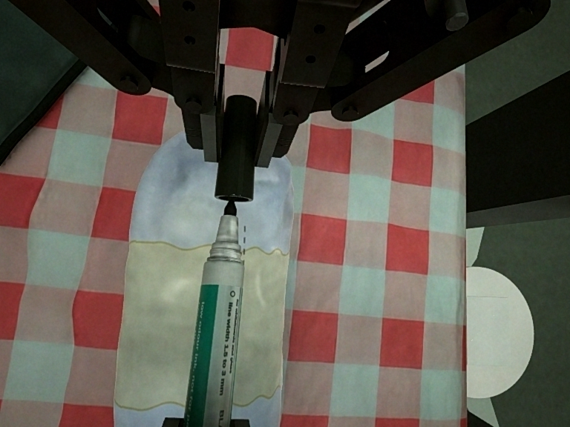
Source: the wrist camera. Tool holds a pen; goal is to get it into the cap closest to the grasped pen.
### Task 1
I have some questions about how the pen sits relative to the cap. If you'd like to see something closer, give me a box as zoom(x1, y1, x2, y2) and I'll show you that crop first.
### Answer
zoom(170, 170, 270, 270)
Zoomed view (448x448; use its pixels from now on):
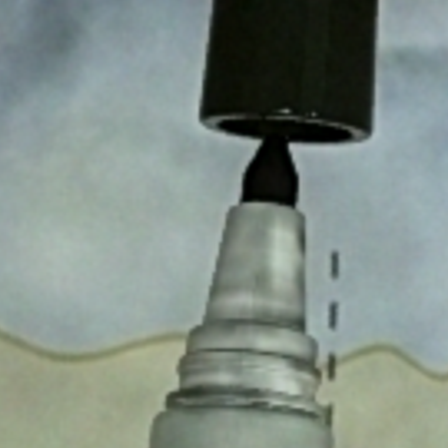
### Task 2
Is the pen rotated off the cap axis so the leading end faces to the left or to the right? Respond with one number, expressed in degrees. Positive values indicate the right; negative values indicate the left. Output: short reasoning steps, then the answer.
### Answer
Leading end at (275, 135)
20 mm back along its center line: (252, 348)
If it were straight, that would be at (258, 353)
The difference has a component of 6.0 px to the left
At about 11.34 px/mm, that's 6.0 / 11.34 = 0.5 mm
Its back end leans asin(0.5 / 20) = 1° that way, so its leading end points to the right
Answer: 1
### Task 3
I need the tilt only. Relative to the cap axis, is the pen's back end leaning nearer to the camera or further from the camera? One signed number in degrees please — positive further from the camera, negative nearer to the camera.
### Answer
-11
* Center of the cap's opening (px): (286, 130)
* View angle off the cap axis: 81 degrees
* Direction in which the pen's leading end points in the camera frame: [0.05, -0.95, 0.32]
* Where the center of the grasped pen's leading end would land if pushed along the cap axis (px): (276, 123)
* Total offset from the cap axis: 3.6 mm
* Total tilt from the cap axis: 11 degrees
